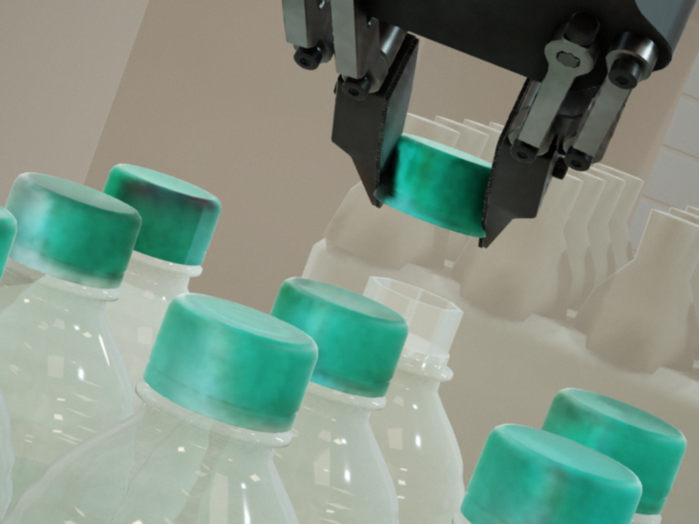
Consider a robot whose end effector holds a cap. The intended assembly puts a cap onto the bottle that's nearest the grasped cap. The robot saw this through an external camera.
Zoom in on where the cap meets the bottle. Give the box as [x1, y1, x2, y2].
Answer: [310, 130, 530, 350]
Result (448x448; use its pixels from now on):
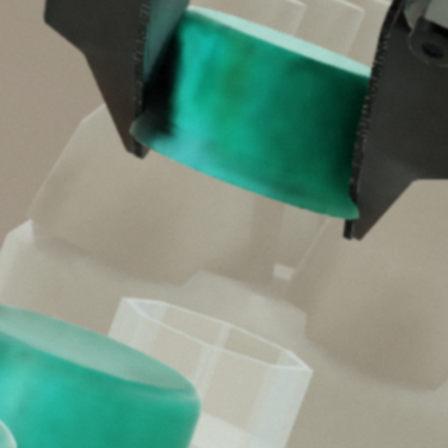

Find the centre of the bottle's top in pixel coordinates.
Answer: [217, 333]

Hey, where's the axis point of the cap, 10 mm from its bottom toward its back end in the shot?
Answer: [271, 101]

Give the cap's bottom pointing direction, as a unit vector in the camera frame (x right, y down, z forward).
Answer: [-0.34, 0.93, 0.13]

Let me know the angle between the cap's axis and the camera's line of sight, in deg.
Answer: 84

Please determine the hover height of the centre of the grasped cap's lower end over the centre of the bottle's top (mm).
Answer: 19.1

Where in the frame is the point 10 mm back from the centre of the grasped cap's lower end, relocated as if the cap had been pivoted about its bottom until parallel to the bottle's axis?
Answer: [272, 102]

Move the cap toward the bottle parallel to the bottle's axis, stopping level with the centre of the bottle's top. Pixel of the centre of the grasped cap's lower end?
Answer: [190, 318]

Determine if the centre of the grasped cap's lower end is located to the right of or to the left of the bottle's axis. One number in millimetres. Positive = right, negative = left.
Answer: -3.9

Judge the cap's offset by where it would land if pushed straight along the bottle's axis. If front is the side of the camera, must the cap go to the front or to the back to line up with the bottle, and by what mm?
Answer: To the front, 3.9 mm.

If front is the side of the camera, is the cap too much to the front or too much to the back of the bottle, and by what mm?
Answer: Too much to the back, 3.9 mm.
